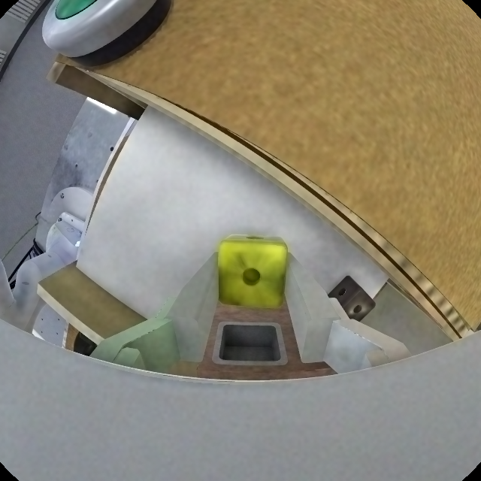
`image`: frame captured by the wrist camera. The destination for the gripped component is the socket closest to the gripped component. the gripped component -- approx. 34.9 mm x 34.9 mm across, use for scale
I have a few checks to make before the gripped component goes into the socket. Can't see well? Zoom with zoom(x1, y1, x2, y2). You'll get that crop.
zoom(140, 200, 350, 410)
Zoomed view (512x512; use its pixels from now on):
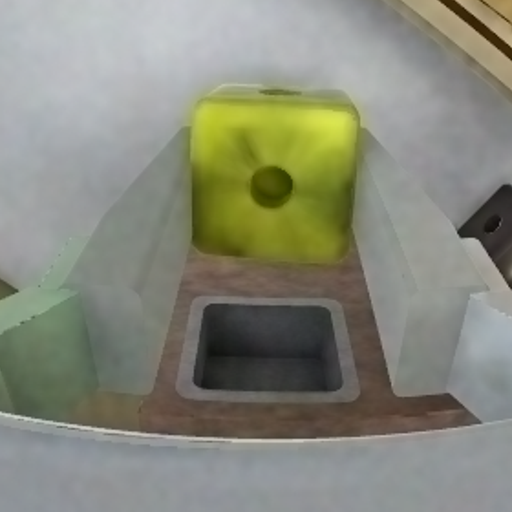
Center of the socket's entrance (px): [267, 344]
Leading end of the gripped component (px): [272, 235]
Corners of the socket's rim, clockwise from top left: [204, 302], [329, 305], [344, 391], [191, 388]
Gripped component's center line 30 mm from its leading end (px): [279, 113]
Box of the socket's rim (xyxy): [191, 302, 344, 391]
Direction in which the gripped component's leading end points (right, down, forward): [-0.04, 0.99, 0.14]
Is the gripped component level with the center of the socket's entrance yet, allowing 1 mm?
No
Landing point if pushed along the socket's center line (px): [267, 337]
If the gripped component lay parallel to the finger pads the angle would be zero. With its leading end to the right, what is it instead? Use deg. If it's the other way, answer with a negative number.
-2
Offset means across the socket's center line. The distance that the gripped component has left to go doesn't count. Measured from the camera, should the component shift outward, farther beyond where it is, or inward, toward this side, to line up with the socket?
Inward
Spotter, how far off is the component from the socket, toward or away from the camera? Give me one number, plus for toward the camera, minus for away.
-3.0 mm
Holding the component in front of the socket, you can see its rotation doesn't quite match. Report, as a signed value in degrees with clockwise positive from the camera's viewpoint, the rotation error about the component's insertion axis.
+5 degrees
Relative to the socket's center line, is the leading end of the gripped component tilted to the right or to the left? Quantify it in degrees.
0°
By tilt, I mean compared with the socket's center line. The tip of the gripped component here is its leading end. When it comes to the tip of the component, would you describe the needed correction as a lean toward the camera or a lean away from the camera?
Away
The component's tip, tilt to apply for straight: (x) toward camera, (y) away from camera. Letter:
y
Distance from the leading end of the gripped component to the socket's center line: 3.0 mm
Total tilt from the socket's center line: 6°
